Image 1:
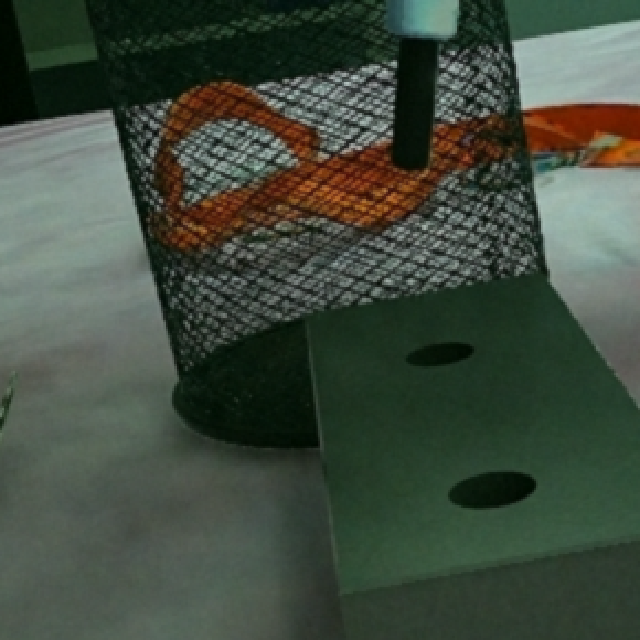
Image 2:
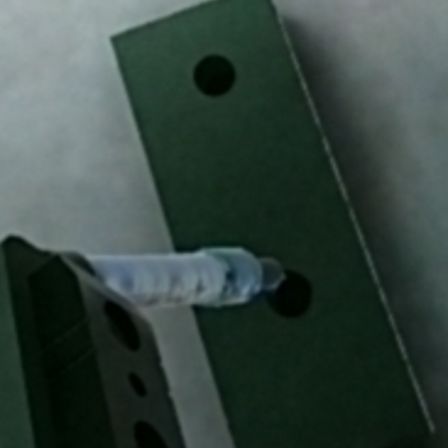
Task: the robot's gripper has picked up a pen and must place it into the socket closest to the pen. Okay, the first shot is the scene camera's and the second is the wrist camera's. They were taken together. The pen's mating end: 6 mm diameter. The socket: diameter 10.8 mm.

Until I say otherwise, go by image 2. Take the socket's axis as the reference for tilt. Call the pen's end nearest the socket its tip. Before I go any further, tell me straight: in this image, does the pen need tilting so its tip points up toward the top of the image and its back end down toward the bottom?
No
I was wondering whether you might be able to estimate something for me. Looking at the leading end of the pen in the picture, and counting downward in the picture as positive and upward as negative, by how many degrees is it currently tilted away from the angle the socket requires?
-5°
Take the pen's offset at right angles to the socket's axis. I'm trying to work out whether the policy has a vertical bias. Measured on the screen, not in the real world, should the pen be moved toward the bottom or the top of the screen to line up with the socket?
Bottom
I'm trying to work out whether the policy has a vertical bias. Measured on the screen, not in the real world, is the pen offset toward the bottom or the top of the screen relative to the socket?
Top
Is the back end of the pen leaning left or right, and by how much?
Left, 13°
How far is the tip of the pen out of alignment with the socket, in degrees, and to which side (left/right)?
13 degrees, right
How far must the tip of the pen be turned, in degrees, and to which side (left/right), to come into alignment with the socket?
13 degrees, left
